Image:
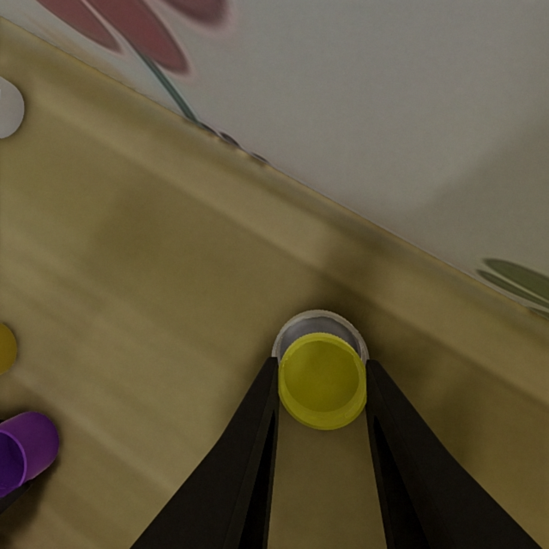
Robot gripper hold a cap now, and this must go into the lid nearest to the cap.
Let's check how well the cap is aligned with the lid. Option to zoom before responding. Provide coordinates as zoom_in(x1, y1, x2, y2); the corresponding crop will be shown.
zoom_in(220, 270, 400, 450)
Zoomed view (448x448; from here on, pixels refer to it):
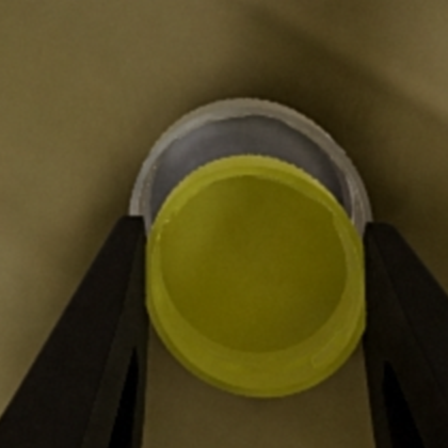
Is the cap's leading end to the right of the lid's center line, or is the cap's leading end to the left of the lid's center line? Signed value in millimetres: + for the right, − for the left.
-0.1
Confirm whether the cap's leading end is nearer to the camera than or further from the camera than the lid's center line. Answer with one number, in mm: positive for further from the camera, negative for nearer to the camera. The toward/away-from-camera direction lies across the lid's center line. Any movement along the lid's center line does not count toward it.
0.3
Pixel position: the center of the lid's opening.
[248, 227]
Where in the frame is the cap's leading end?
[251, 254]
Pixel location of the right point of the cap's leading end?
[354, 245]
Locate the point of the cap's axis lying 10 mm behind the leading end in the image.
[254, 278]
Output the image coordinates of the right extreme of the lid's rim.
[365, 216]
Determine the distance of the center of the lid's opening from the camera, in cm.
11.3 cm
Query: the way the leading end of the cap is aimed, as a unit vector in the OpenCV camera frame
[0.14, 0.06, 0.99]
